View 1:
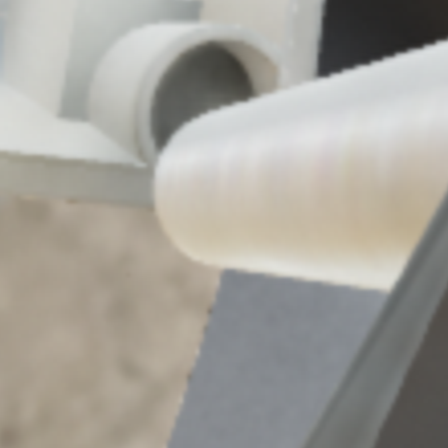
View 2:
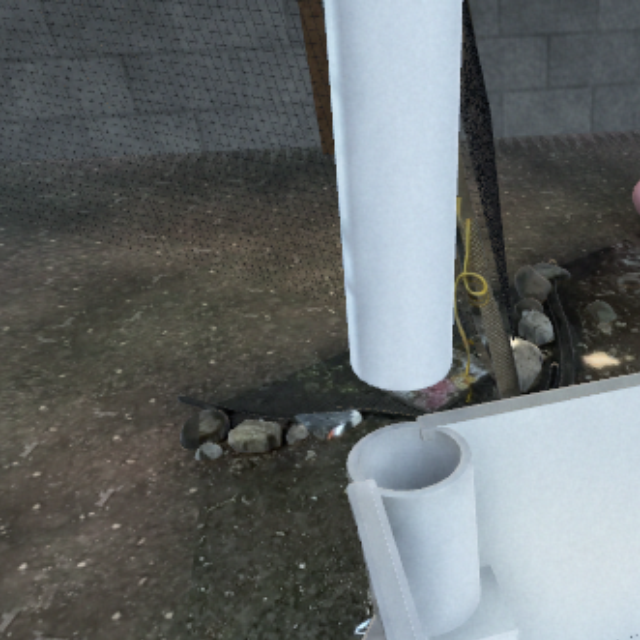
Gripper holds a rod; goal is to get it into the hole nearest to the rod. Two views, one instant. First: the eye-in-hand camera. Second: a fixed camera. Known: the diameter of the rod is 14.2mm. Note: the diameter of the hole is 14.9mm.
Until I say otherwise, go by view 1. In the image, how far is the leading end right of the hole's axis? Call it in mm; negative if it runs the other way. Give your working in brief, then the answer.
Leading end at [225, 187], hole at [220, 115]
Gap along the axis ≈ 12.1 mm
Pushed straight in, it lands at [198, 178]
Its miss has a component of 20.9 px left
Scale that way ≈ 9.35 px/mm
Offset = 20.9 / 9.35 = 2.2 mm
=> -2.2

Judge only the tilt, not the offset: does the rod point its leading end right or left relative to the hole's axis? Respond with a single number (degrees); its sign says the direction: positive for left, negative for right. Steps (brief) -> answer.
Leading end at [225, 187]
50 mm back along its center line: [337, 178]
If it were straight, that would be at [378, 241]
The difference has a component of 39.8 px left
At about 12.83 px/mm, that's 39.8 / 12.83 = 3.1 mm
Its tail end leans asin(3.1 / 50) = 4° that way, so its leading end points right
=> -4

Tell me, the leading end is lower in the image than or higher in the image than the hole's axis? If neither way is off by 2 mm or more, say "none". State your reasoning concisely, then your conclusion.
Leading end at [225, 187], hole at [220, 115]
Gap along the axis ≈ 12.1 mm
Pushed straight in, it lands at [198, 178]
Its miss has a component of 62.7 px down in the image
Scale that way ≈ 10.19 px/mm
Offset = 62.7 / 10.19 = 6.2 mm
=> lower

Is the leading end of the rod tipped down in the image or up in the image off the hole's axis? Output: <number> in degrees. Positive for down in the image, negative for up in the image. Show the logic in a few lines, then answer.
Leading end at [225, 187]
50 mm back along its center line: [337, 178]
If it were straight, that would be at [378, 241]
The difference has a component of 63.5 px up in the image
At about 14.41 px/mm, that's 63.5 / 14.41 = 4.4 mm
Its tail end leans asin(4.4 / 50) = 5° that way, so its leading end points down in the image
=> +5
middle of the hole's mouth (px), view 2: [409, 456]
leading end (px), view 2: [401, 362]
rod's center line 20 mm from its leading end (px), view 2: [398, 231]
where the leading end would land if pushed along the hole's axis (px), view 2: [410, 430]

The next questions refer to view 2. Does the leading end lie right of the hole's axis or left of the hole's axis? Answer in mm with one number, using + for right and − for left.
+0.6
